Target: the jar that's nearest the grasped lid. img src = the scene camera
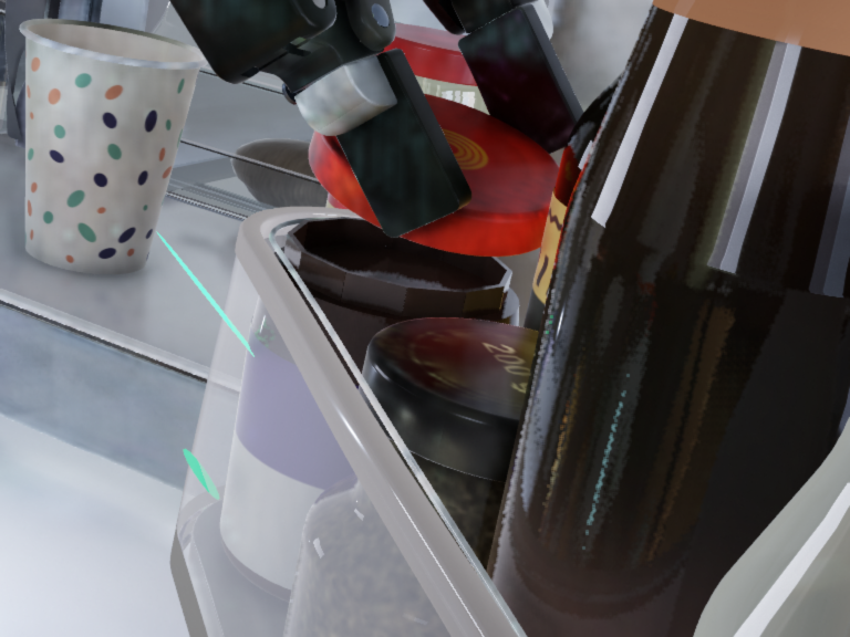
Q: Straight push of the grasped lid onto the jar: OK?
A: Not yet. Swing the grasped lid's tail end 6° left and 13° farther from the camera, pivoting on its leading end. Shift the grasped lid 4 mm left and 1 mm farther from the camera. Then push it straight on.
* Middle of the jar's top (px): (401,251)
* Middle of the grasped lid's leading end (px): (433,186)
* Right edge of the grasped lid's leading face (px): (556,225)
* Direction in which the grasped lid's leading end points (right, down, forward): [-0.29, 0.81, 0.51]
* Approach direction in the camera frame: [-0.21, 0.93, 0.31]
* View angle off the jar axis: 74°

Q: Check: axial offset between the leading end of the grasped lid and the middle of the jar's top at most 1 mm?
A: No
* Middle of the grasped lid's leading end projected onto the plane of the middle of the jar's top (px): (418,255)
